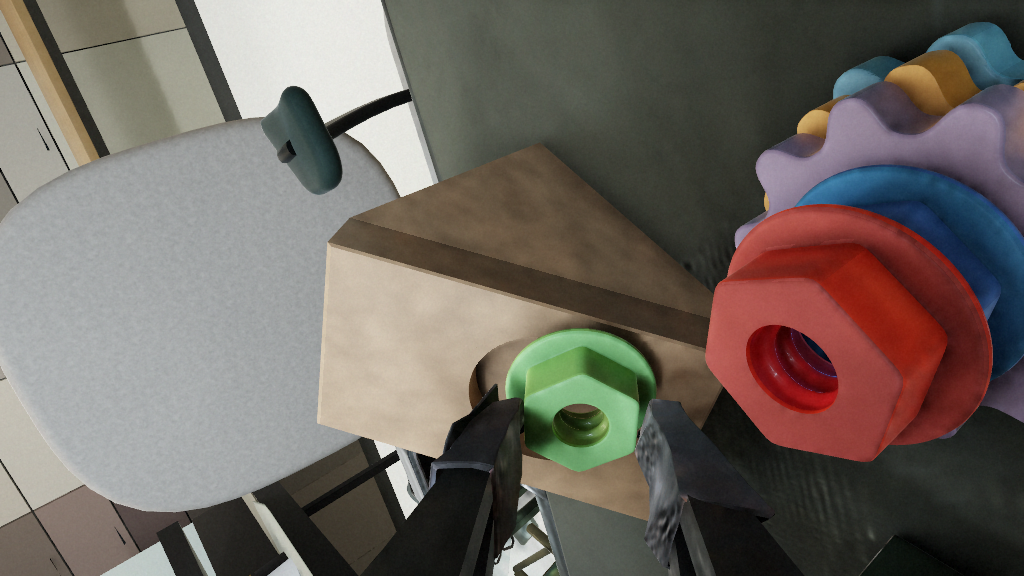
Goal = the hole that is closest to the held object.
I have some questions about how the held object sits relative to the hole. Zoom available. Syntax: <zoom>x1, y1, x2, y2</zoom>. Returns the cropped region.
<zoom>360, 116, 820, 576</zoom>
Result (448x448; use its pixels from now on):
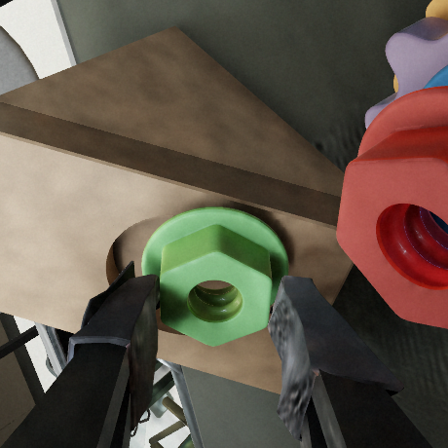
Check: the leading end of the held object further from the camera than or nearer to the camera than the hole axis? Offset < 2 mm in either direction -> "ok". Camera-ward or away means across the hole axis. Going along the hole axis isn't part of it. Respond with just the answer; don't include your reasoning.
nearer
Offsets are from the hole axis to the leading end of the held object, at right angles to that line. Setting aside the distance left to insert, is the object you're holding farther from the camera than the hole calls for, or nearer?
Nearer
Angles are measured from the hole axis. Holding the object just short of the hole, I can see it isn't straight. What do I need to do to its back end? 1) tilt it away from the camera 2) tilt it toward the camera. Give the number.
1
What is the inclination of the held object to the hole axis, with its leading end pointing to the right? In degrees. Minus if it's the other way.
-5.7
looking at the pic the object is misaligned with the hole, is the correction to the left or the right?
to the left
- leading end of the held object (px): [214, 265]
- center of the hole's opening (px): [181, 279]
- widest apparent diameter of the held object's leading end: 146 px
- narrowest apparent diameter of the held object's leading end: 115 px
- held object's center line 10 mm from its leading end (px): [214, 293]
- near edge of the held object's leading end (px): [226, 205]
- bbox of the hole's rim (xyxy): [105, 215, 260, 335]
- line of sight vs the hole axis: 42.0°
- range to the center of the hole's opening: 16.6 cm
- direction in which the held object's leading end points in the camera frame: [0.08, -0.49, 0.87]
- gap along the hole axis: 5 mm
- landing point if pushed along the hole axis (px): [216, 251]
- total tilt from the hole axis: 6.3°
